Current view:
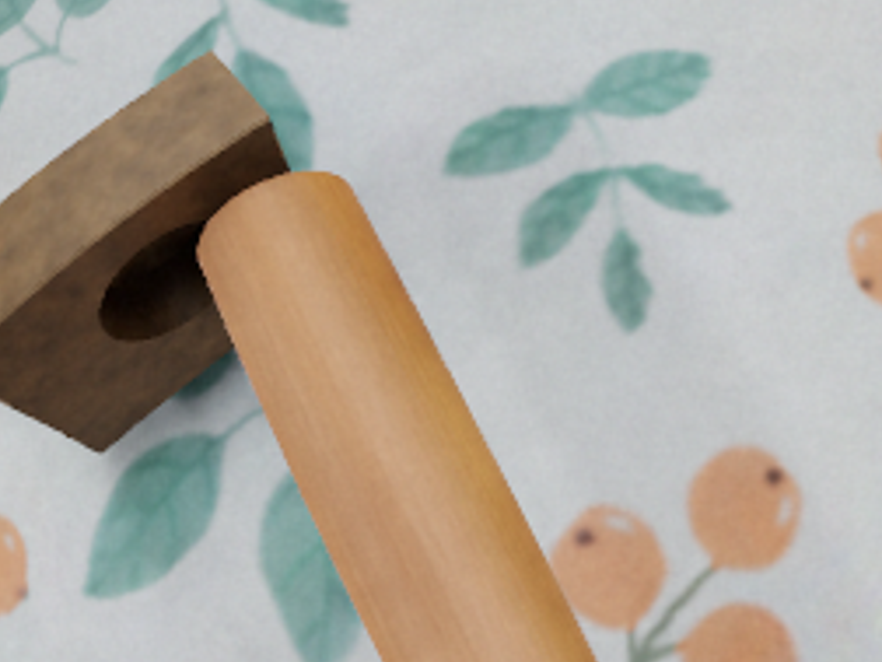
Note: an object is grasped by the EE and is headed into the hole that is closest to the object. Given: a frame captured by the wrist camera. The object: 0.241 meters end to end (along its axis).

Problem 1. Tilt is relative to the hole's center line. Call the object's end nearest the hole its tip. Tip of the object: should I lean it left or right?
Left.
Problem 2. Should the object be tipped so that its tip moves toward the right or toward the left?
Its tip should move toward the left.
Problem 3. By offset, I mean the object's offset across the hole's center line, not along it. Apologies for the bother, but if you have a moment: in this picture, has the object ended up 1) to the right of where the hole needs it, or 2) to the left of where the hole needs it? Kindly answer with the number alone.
1
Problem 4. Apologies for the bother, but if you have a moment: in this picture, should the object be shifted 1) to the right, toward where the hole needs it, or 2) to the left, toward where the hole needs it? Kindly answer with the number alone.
2
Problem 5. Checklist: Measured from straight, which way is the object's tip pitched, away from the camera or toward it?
The tip is pitched 2° toward the camera.
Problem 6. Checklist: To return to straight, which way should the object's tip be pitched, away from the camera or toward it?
The tip should be pitched 2° away from the camera.
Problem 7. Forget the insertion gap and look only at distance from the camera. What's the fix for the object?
Move it away from the camera.
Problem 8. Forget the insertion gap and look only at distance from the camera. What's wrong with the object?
Too close to the camera.
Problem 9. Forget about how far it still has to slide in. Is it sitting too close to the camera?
Yes
